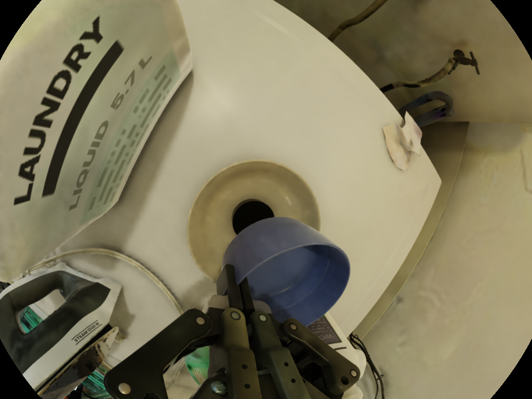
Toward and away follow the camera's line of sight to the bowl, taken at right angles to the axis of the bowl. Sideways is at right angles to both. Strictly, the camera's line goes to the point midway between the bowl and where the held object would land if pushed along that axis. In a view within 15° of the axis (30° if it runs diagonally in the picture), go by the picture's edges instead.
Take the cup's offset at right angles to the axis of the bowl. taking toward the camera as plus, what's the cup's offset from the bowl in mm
-24 mm

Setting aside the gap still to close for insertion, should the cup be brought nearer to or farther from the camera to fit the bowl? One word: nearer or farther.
nearer

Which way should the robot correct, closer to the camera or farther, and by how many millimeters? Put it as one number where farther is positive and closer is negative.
-24 mm

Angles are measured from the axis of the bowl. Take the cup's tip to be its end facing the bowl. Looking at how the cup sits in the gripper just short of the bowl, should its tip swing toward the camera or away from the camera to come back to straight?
Its tip should swing 12° away from the camera.
